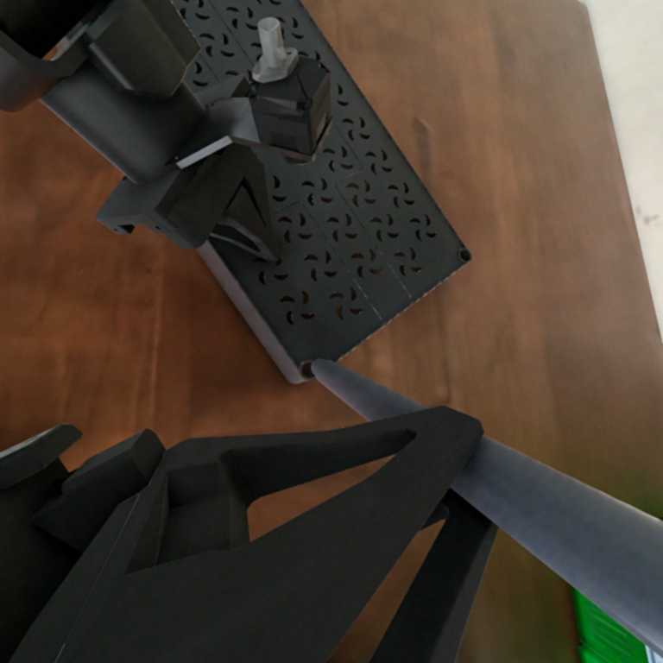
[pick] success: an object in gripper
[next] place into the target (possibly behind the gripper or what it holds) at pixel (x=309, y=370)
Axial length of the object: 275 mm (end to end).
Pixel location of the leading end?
(319, 367)
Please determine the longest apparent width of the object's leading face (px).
18
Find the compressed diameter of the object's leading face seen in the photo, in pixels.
16
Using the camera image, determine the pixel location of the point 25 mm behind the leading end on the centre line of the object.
(329, 373)
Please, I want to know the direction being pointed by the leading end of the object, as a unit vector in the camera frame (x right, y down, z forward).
[-0.29, -0.05, 0.95]
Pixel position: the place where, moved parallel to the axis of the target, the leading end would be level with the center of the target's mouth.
(309, 369)
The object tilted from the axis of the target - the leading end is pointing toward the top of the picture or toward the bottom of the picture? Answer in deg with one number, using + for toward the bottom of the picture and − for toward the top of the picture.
-13
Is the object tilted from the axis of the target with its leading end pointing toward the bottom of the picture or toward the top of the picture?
up
